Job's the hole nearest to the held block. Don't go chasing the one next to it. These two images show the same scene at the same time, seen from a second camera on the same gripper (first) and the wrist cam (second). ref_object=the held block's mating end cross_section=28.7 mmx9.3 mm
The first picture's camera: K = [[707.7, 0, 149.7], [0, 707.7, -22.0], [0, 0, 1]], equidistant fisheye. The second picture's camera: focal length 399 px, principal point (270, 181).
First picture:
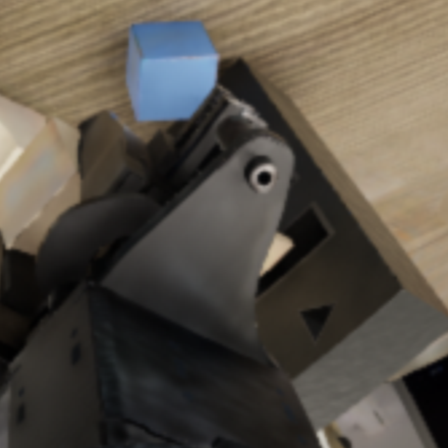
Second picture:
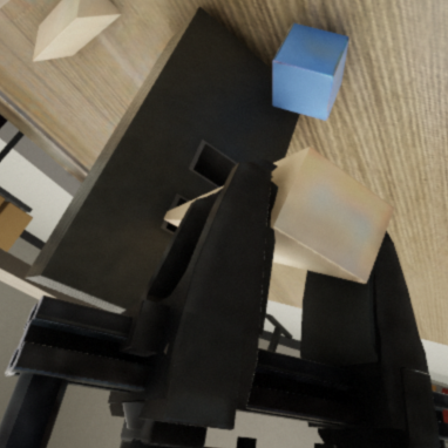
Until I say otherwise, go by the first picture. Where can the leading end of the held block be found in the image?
(261, 271)
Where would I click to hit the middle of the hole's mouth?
(281, 255)
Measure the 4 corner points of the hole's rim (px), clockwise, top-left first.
(237, 272), (311, 206), (329, 235), (251, 303)
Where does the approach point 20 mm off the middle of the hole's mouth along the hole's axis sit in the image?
(243, 232)
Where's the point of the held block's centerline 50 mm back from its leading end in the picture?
(149, 232)
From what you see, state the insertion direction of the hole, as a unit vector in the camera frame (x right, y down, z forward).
[0.70, 0.59, 0.41]
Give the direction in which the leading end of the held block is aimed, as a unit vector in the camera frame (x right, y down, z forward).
[0.71, 0.48, 0.51]
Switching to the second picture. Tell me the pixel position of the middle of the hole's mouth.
(206, 230)
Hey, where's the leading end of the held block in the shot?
(195, 231)
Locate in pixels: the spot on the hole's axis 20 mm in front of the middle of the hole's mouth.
(230, 225)
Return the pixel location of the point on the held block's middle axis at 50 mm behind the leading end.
(252, 226)
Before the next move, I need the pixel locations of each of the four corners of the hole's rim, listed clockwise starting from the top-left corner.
(180, 197), (241, 233), (230, 262), (165, 228)
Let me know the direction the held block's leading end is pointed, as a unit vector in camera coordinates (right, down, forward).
[-0.52, 0.13, 0.85]
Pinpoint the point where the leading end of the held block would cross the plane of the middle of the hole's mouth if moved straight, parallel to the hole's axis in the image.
(189, 232)
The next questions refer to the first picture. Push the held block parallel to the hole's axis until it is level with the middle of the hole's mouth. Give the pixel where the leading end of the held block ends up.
(271, 276)
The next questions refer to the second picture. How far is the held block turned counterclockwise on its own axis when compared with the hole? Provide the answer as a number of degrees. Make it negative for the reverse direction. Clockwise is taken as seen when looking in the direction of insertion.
-0.4
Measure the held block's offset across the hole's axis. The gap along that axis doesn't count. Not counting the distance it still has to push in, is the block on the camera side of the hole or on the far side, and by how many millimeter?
On the camera side, 7.8 mm.
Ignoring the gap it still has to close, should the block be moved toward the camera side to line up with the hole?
No
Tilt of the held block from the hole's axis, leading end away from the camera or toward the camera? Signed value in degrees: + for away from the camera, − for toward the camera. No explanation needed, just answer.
7.9
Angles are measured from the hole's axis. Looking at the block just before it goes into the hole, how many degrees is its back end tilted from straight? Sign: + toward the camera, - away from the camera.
+7.9°
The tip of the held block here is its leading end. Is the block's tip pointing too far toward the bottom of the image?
No
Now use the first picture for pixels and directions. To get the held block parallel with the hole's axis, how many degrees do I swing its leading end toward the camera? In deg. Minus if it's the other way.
5.0
